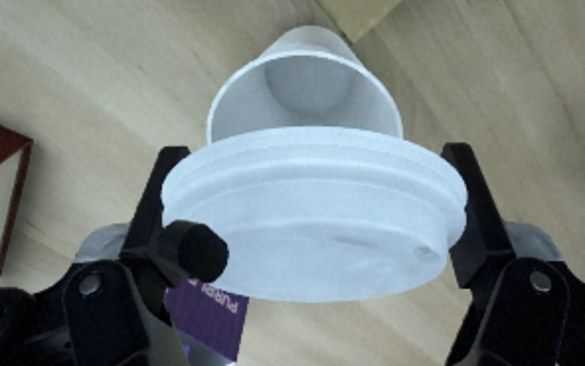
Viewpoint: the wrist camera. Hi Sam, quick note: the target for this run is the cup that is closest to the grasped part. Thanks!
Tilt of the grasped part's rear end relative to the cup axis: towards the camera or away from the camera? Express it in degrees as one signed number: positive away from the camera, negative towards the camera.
20.9
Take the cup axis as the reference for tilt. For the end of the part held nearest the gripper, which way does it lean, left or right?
right
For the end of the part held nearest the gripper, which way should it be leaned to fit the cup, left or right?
left
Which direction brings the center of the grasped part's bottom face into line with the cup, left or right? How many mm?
left, 4.5 mm
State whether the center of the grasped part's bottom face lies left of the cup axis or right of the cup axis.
right
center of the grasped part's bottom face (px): (314, 220)
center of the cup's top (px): (304, 149)
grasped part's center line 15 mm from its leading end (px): (314, 272)
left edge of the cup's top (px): (206, 144)
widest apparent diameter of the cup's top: 197 px
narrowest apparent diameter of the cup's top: 168 px
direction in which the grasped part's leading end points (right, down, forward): [0.00, -0.82, 0.57]
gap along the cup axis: 39.6 mm
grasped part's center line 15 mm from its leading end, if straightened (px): (313, 262)
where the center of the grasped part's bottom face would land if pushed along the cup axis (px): (316, 148)
